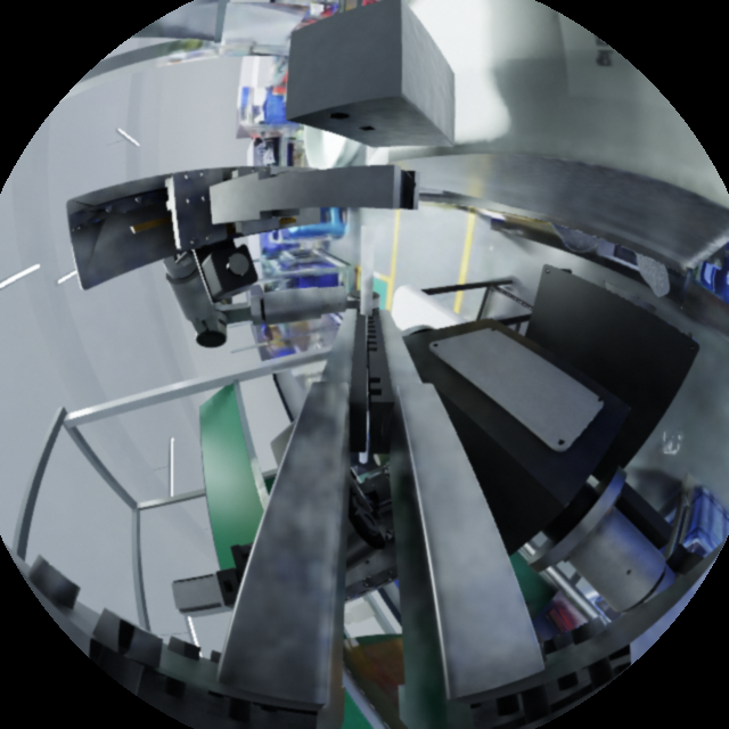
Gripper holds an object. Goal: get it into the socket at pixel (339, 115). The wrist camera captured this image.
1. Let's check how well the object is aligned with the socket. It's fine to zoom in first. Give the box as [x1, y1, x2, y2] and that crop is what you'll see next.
[160, 0, 480, 320]
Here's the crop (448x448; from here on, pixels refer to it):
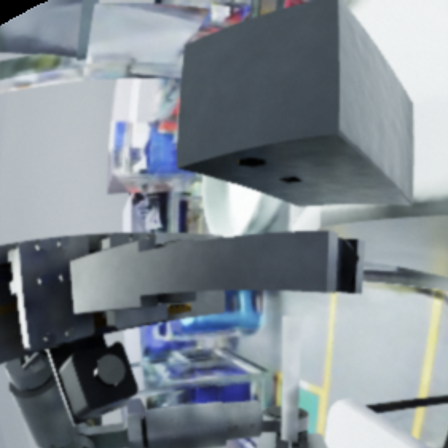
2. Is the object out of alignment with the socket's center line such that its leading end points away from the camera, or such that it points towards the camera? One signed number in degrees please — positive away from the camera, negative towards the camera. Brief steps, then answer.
Leading end at [291, 316]
20 mm back along its center line: [290, 404]
If it were straight, that would be at [289, 405]
The difference has a component of 1.0 px away from the camera
At about 1.26 px/mm, that's 1.0 / 1.26 = 0.8 mm
Its tail end leans asin(0.8 / 20) = 2° that way, so its leading end points towards the camera
So: -2
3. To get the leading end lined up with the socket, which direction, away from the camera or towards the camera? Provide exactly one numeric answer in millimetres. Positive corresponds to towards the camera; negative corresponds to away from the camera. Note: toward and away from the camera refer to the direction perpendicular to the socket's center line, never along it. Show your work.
Leading end at [291, 316], socket at [251, 162]
Gap along the axis ≈ 34.8 mm
Pushed straight in, it lands at [295, 161]
Its miss has a component of 1.2 px towards the camera
Scale that way ≈ 1.45 px/mm
Offset = 1.2 / 1.45 = 0.8 mm
So: -0.8
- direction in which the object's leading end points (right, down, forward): [0.01, -0.83, -0.56]
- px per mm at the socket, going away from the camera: 1.4
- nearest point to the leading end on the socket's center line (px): [249, 316]
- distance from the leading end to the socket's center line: 8.9 mm
